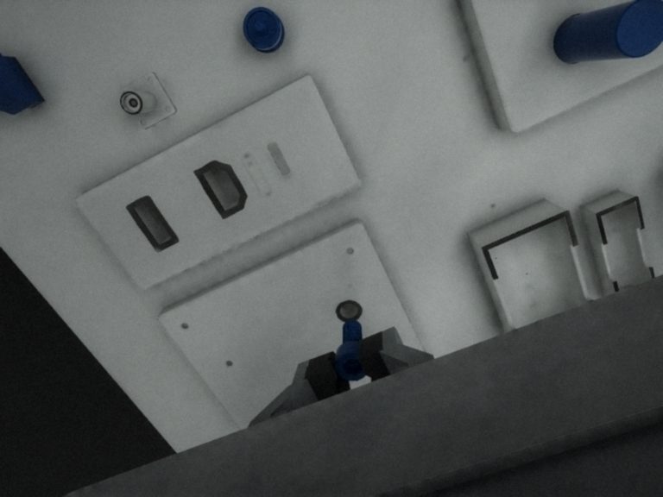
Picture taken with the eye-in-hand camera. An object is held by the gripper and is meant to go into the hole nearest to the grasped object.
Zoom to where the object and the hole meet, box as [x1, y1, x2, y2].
[290, 250, 400, 360]
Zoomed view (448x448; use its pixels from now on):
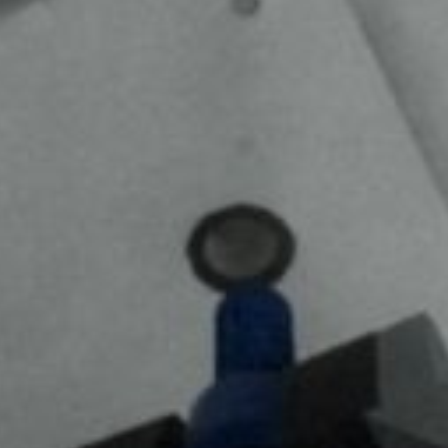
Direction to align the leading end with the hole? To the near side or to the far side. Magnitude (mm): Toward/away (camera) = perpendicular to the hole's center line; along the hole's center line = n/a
far side, 5 mm
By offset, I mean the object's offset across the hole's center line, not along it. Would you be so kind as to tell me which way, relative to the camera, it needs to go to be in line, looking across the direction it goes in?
Away from the camera
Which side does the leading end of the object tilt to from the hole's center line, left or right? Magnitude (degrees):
right, 4°
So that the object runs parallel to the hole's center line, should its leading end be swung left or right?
left
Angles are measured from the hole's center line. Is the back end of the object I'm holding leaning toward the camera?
Yes.
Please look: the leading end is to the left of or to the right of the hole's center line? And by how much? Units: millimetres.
right, 1 mm
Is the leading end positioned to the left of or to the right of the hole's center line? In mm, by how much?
right, 1 mm
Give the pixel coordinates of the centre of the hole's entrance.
(241, 250)
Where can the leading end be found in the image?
(253, 316)
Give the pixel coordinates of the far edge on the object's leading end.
(257, 349)
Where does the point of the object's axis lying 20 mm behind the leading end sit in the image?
(253, 423)
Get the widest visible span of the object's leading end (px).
77 px
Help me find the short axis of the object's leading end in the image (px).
67 px
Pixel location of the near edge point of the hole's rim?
(237, 218)
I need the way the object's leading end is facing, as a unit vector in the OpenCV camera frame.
[0.05, -0.34, 0.94]
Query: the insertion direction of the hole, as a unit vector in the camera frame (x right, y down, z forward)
[-0.02, -0.37, 0.93]
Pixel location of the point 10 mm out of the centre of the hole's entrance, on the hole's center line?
(246, 295)
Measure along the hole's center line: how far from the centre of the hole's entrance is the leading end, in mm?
22 mm
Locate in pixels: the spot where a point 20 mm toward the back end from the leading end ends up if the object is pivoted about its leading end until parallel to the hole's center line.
(267, 429)
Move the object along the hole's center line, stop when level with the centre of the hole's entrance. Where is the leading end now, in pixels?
(241, 215)
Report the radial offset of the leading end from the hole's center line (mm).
5 mm
